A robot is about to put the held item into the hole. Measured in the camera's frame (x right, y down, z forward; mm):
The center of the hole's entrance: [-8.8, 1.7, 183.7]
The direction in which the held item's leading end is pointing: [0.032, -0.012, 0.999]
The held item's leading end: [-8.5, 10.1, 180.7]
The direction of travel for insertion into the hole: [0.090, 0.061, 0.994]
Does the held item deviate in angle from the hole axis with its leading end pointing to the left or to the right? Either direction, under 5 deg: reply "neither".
neither
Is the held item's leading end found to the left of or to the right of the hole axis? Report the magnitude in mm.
0.5 mm right
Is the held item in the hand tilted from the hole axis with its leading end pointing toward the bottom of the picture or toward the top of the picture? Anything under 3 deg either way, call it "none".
up
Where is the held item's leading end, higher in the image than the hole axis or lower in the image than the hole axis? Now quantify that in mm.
8.6 mm lower
